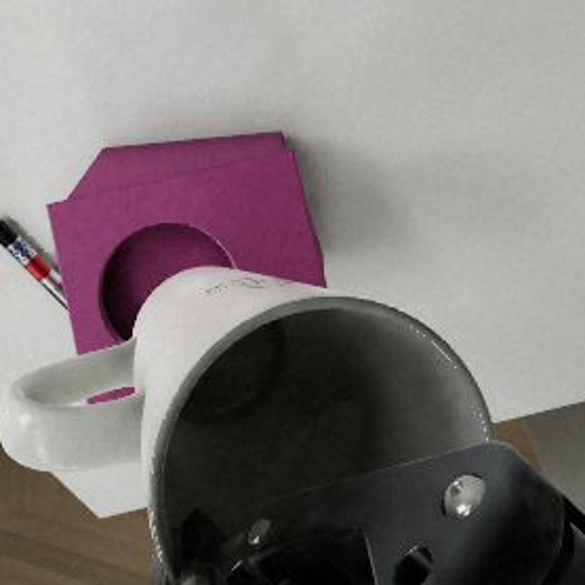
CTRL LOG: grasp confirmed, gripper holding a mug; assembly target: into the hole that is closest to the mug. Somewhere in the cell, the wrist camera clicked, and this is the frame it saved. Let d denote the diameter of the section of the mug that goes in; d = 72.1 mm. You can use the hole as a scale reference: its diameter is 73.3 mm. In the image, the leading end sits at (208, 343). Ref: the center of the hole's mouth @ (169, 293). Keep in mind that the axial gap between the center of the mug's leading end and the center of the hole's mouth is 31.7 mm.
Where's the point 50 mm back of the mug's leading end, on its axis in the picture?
(239, 377)
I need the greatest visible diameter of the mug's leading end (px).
158 px
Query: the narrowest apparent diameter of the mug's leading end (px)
150 px
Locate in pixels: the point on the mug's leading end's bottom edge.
(208, 422)
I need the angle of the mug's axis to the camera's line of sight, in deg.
19°
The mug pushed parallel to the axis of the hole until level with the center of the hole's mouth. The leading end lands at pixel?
(204, 331)
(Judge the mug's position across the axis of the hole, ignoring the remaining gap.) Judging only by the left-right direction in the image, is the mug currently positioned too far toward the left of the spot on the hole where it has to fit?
No
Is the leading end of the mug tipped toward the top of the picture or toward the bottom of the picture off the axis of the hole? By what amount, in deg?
Up, 3°
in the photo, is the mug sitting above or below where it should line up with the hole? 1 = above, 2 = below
2
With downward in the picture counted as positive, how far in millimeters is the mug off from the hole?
+18.9 mm
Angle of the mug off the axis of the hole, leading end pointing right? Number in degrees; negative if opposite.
-9
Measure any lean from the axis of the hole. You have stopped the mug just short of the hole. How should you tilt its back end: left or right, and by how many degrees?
Left, 9°
